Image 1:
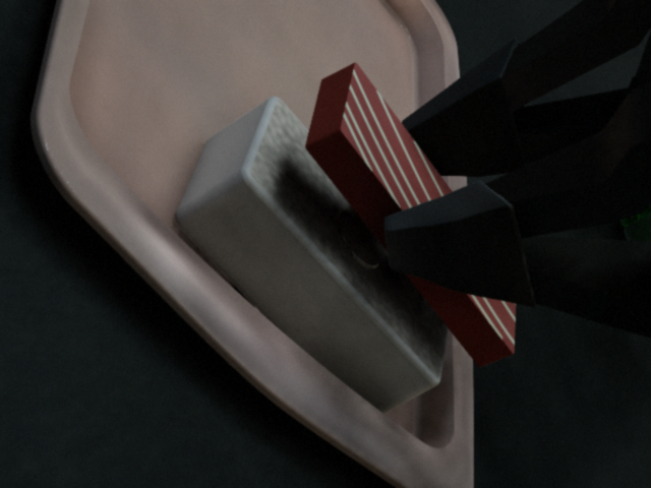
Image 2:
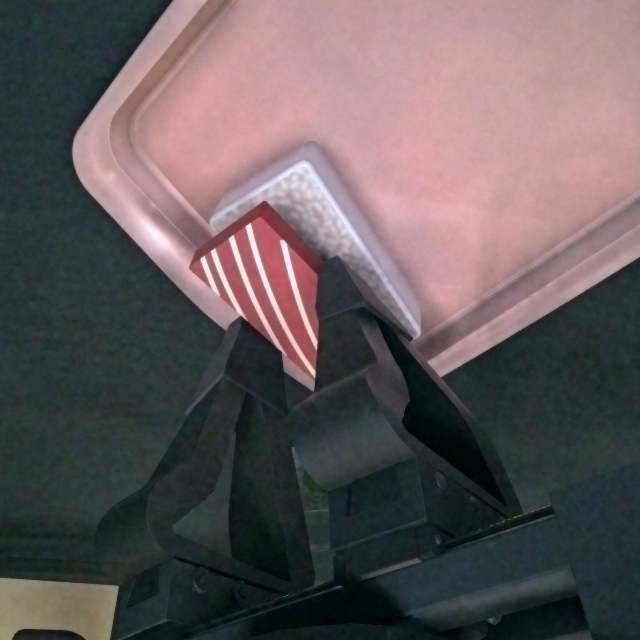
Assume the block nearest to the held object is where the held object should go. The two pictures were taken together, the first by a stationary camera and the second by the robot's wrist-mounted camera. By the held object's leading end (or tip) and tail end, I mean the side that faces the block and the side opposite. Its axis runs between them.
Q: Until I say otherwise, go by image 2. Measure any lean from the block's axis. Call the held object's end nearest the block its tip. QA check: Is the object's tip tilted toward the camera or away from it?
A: The tip is tilted 6° toward the camera.
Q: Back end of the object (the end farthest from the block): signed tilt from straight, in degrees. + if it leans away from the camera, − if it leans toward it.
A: 6°
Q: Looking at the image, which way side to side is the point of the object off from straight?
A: Left
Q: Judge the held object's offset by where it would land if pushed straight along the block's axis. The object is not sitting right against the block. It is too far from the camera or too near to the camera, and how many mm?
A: Too far from the camera, by 2.7 mm.
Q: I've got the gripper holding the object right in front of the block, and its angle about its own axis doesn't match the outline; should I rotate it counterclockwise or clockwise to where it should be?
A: Rotate it 6° clockwise.
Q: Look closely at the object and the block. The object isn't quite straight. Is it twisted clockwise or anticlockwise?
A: anticlockwise
